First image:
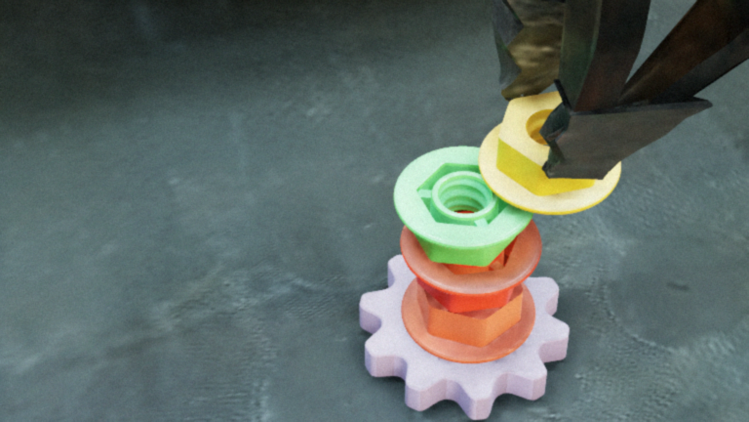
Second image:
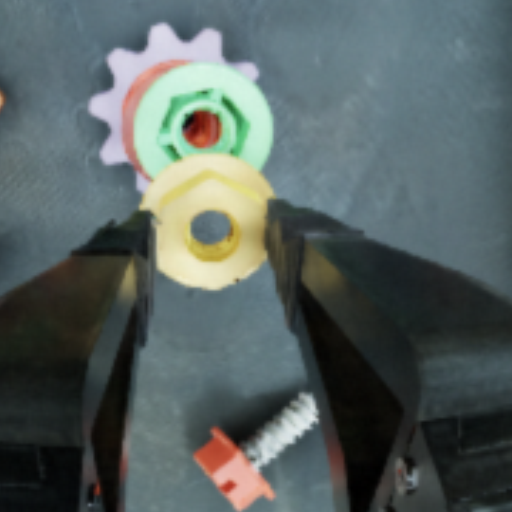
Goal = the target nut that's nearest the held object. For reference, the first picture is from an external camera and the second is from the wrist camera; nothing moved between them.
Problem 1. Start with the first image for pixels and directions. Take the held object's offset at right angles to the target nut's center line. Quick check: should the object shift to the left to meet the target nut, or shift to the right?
It should shift to the left.

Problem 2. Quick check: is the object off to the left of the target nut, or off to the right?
It's off to the right.

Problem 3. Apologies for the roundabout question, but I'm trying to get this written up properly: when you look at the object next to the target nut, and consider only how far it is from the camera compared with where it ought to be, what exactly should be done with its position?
Move it closer to the camera

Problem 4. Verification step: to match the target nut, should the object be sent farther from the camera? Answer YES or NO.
NO

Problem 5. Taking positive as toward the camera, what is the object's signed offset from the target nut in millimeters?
-8 mm
